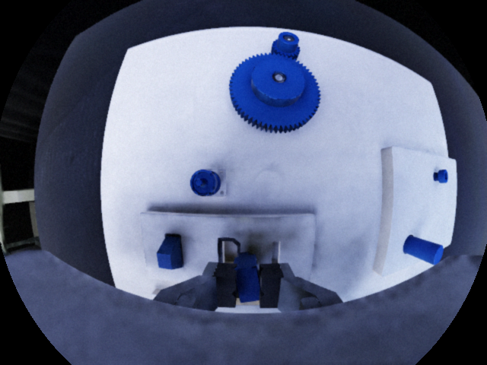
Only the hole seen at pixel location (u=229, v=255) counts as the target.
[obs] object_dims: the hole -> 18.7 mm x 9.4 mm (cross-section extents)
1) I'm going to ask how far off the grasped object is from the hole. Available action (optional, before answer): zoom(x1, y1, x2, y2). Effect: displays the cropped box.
zoom(200, 220, 300, 320)
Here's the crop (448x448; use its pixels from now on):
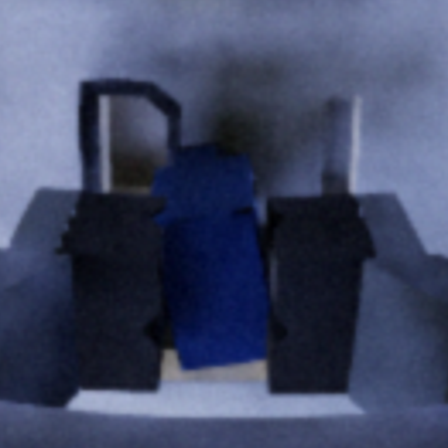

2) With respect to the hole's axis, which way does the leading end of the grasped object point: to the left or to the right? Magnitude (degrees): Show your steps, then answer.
Leading end at [216, 198]
20 mm back along its center line: [216, 270]
If it were straight, that would be at [218, 273]
The difference has a component of 1.9 px to the left
At about 8.83 px/mm, that's 1.9 / 8.83 = 0.2 mm
Its back end leans asin(0.2 / 20) = 1° that way, so its leading end points to the right
Answer: Right, 1 degree

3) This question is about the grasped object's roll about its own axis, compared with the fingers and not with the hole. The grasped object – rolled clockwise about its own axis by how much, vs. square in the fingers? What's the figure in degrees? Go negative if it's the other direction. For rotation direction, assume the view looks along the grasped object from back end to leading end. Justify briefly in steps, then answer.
Across its leading end, its midline runs from [187, 203] to [246, 194]
Square in the fingers, that would run from [187, 198] to [246, 199]
So it's rolled about 11° anticlockwise
Answer: -11

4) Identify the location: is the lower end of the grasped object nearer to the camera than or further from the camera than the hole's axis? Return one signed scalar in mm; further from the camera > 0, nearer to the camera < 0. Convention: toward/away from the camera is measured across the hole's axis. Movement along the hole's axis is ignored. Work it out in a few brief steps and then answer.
Leading end at [216, 198], hole at [133, 157]
Gap along the axis ≈ 2.0 mm
Pushed straight in, it lands at [216, 192]
Its miss has a component of 26.3 px further from the camera
Scale that way ≈ 6.3 px/mm
Offset = 26.3 / 6.3 = 4.2 mm
Answer: 4.2

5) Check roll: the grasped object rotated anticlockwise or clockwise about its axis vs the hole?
Anticlockwise

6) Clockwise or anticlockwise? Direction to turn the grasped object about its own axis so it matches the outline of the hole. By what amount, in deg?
Clockwise, 10 degrees

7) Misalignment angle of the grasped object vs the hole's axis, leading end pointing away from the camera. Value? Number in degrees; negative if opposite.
1

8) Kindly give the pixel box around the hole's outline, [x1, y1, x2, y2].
[98, 95, 167, 215]

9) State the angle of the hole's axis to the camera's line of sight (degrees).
24 degrees

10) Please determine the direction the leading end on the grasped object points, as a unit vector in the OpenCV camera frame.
[0.03, 0.03, 1.00]
